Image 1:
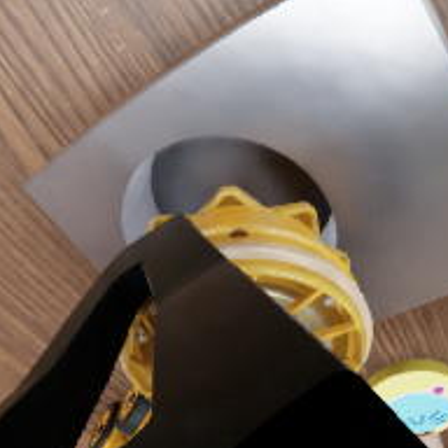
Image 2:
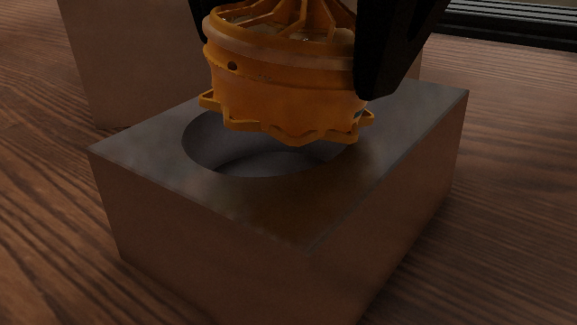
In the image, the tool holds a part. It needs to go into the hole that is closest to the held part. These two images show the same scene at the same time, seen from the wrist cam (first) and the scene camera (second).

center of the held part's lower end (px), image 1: [239, 280]
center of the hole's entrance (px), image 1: [224, 238]
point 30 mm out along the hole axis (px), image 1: [196, 326]
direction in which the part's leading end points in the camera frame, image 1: [-0.06, -0.65, 0.75]
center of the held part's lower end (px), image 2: [286, 108]
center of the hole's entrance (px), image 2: [267, 129]
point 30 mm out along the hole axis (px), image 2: [260, 32]
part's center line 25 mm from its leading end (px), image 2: [299, 21]
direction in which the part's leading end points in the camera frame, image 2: [-0.14, 0.86, 0.48]
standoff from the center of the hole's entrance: 8.7 mm
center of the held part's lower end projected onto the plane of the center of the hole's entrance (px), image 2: [287, 134]
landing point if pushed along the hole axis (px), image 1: [244, 258]
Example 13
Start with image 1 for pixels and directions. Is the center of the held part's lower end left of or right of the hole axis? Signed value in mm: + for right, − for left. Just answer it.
6.0
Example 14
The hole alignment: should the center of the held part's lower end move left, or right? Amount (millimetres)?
left, 6.0 mm
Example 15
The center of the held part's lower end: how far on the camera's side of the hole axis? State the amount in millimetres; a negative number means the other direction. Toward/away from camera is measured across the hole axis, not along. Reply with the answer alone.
-4.2
